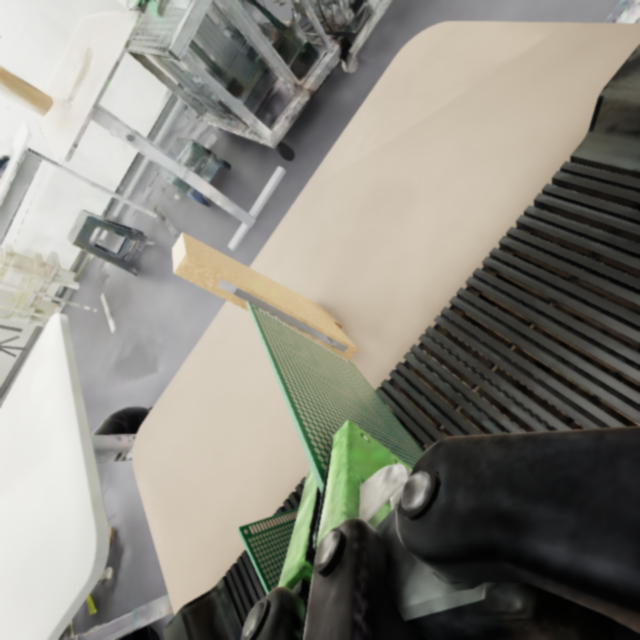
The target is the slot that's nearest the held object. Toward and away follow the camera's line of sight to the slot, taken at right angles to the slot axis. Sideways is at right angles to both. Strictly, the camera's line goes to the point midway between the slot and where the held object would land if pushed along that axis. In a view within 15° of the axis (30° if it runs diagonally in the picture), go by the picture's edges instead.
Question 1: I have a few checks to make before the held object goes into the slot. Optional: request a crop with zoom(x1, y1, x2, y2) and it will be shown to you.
zoom(180, 210, 440, 470)
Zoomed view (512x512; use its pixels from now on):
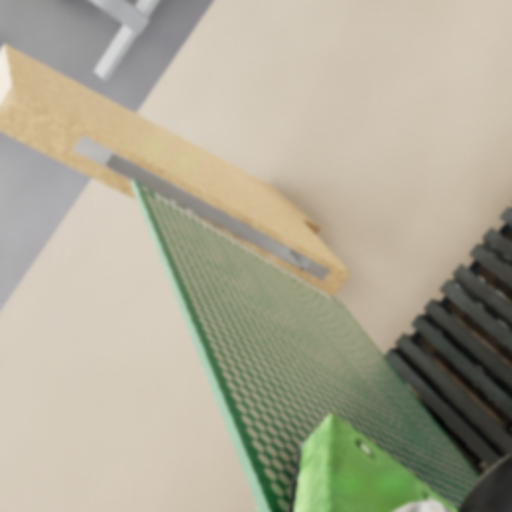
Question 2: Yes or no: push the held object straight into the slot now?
No. Swing the held object's tail end 3.7 degrees farther from the camera, pivoting on its leading end. Move the held object 1.5 mm left and 1.5 mm farther from the camera. Then push it straight in.
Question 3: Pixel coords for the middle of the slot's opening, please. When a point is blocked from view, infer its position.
[219, 218]
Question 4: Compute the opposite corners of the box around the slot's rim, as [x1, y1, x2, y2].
[105, 153, 311, 270]
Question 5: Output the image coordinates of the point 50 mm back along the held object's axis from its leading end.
[313, 351]
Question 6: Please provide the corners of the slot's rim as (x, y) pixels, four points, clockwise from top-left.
[113, 153], [311, 261], [304, 270], [105, 165]
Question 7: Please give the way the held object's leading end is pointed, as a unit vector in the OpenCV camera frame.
[-0.34, -0.42, 0.84]
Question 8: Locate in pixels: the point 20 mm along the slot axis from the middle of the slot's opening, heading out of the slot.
[241, 249]
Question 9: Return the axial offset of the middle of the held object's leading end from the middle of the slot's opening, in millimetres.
23.1 mm
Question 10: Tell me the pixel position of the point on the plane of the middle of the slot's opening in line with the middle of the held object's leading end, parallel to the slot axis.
[221, 212]
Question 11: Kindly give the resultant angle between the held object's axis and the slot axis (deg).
3.9 degrees
